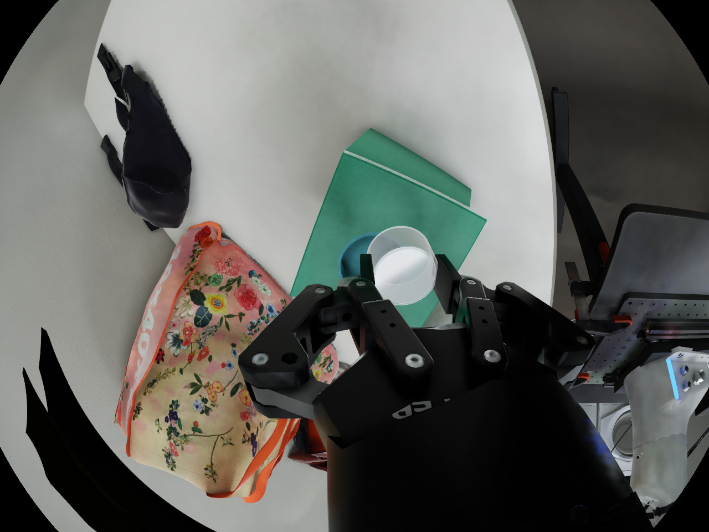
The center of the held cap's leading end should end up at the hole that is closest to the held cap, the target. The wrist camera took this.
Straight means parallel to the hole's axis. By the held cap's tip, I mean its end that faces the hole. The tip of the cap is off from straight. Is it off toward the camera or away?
toward
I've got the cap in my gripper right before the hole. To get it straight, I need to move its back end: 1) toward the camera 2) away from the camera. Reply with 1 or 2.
1
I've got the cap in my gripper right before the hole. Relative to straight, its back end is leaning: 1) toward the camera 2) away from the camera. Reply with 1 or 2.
2
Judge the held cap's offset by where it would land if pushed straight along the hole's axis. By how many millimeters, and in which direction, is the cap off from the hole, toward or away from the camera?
5 mm toward the camera
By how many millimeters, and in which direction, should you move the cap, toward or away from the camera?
5 mm away from the camera
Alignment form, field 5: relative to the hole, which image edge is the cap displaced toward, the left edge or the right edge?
Right edge
